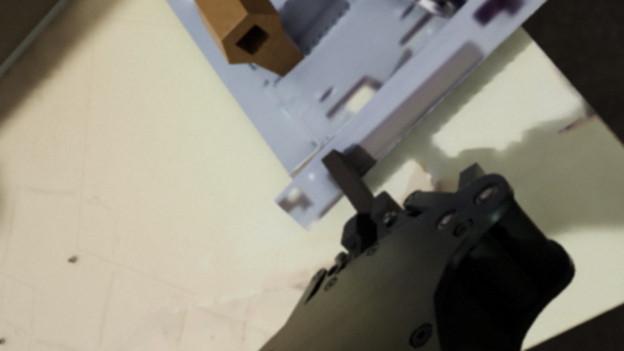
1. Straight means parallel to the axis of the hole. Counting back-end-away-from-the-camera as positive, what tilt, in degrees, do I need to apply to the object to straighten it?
8 degrees
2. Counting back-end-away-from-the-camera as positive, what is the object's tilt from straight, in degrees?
-8 degrees
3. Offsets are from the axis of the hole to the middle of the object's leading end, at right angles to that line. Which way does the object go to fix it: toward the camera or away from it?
Toward the camera, 3.6 mm.
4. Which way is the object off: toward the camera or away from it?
Away from the camera, 3.6 mm.
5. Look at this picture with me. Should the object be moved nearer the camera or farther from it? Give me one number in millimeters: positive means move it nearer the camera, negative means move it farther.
+3.6 mm
